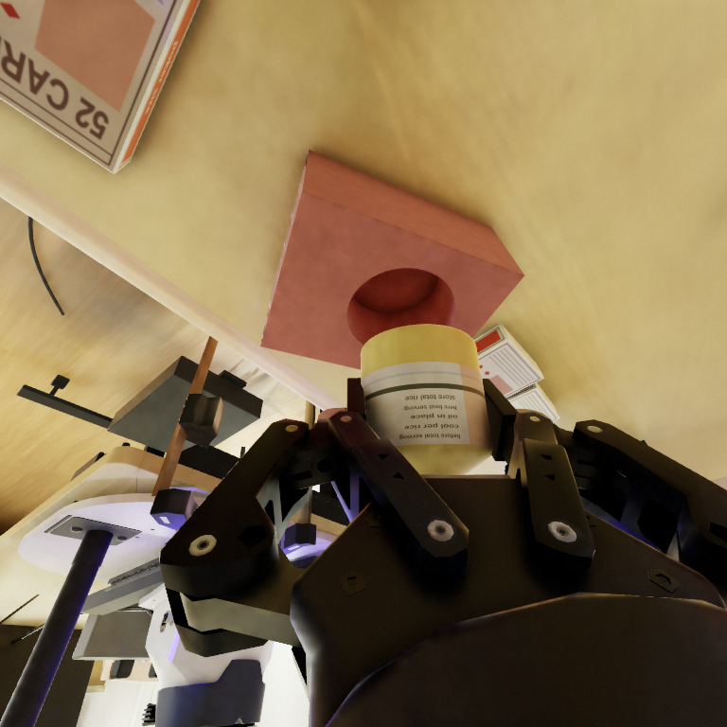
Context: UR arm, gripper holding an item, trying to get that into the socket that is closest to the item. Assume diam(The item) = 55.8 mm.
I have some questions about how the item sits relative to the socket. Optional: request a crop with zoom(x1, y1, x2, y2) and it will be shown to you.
zoom(250, 260, 560, 570)
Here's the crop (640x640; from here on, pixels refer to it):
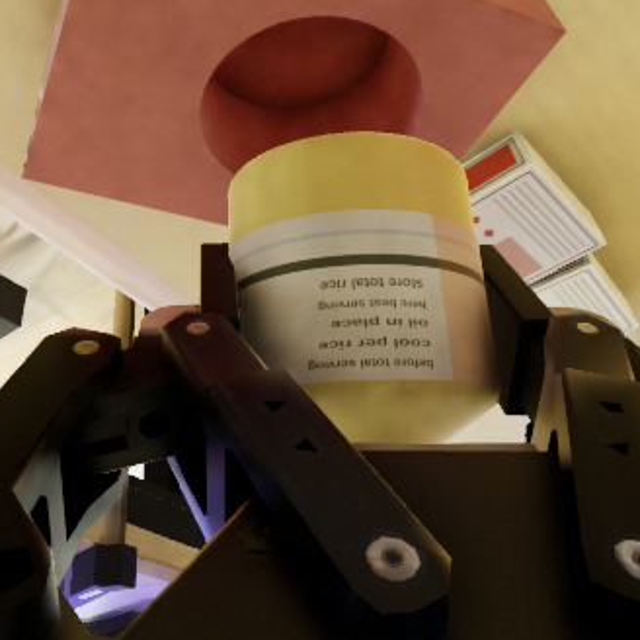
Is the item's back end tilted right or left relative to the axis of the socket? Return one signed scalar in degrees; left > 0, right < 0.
7.6
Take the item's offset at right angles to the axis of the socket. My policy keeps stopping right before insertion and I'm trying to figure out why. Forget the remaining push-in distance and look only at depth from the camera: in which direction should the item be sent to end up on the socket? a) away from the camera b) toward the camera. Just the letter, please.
b
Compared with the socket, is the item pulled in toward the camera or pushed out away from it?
Pushed out
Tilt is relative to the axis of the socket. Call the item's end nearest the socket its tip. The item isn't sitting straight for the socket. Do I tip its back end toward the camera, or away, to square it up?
Toward
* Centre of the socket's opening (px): (311, 114)
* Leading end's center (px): (343, 181)
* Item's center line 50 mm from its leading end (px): (361, 398)
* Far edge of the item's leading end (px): (356, 221)
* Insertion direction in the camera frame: [-0.06, -0.72, 0.69]
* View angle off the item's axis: 65.0°
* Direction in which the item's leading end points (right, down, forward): [-0.01, -0.92, 0.39]
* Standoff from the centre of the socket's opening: 25.2 mm
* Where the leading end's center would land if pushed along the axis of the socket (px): (327, 114)
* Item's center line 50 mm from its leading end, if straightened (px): (387, 366)
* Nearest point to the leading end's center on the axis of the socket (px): (326, 181)
